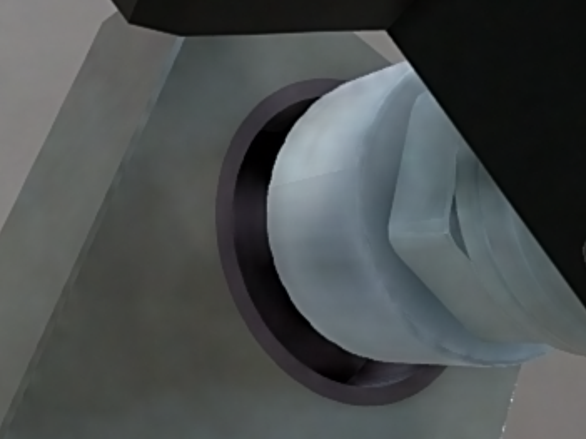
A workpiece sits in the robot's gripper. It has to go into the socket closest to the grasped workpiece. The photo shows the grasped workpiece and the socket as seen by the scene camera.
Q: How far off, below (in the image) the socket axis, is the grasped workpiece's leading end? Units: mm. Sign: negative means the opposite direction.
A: -0.8
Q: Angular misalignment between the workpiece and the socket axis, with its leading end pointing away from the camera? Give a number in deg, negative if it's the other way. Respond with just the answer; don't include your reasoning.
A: 14
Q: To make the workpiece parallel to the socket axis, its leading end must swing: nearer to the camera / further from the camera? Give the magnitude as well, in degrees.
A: 14° nearer
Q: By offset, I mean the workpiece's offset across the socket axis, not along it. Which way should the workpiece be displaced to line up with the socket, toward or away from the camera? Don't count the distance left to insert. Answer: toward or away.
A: toward
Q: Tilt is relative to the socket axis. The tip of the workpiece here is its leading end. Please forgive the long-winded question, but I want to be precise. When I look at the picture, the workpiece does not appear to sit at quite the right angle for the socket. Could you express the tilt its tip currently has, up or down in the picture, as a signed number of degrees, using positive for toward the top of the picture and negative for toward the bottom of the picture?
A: +5°
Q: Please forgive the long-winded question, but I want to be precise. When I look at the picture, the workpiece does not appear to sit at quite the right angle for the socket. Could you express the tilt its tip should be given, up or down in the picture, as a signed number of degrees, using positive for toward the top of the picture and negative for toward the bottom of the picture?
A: -5°
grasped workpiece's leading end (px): [395, 218]
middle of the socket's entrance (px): [355, 239]
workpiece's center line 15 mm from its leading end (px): [467, 207]
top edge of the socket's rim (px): [307, 98]
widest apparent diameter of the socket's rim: 297 px
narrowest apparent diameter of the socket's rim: 222 px
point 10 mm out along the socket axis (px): [411, 220]
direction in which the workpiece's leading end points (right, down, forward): [-0.36, 0.01, 0.93]
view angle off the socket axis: 42°
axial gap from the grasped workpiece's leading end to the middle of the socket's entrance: 6.3 mm
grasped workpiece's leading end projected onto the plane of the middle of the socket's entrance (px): [360, 230]
